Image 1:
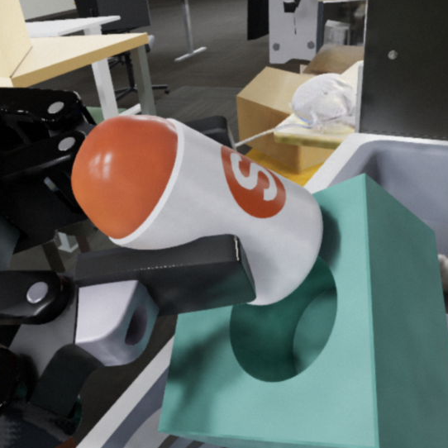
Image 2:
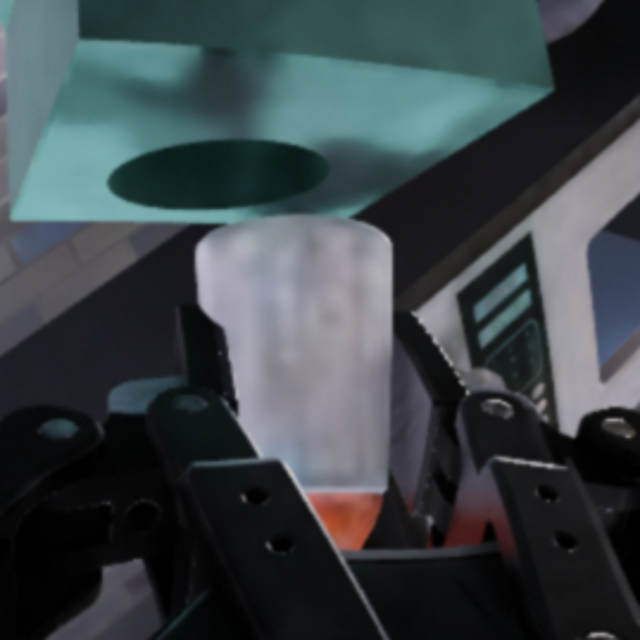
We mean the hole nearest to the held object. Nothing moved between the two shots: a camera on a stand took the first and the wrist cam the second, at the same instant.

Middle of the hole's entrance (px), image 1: (277, 310)
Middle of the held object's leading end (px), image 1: (273, 244)
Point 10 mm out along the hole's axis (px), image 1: (253, 299)
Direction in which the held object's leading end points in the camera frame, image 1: [0.77, 0.37, 0.52]
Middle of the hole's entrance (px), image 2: (218, 178)
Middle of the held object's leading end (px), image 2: (293, 240)
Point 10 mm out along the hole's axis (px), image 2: (223, 233)
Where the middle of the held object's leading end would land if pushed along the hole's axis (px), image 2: (288, 191)
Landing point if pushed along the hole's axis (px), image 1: (295, 257)
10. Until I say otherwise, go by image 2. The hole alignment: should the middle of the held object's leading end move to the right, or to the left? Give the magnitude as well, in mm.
12.3 mm left
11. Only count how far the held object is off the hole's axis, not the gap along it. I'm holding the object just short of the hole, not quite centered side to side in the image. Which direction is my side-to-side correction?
Leftward.
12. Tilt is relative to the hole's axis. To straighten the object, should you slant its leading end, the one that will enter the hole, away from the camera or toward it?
toward
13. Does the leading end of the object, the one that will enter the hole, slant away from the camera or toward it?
away
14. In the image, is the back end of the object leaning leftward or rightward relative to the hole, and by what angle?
Leftward, 3°
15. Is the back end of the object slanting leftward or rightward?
It slants leftward.
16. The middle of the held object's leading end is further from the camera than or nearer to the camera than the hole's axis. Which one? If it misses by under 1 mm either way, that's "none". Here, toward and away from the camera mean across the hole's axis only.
Further
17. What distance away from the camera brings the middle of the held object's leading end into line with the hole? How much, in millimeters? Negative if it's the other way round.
-10.7
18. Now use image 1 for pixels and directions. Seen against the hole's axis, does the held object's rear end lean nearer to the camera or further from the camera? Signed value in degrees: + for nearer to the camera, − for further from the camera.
1
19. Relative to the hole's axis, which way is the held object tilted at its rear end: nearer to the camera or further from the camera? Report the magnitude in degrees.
1° nearer
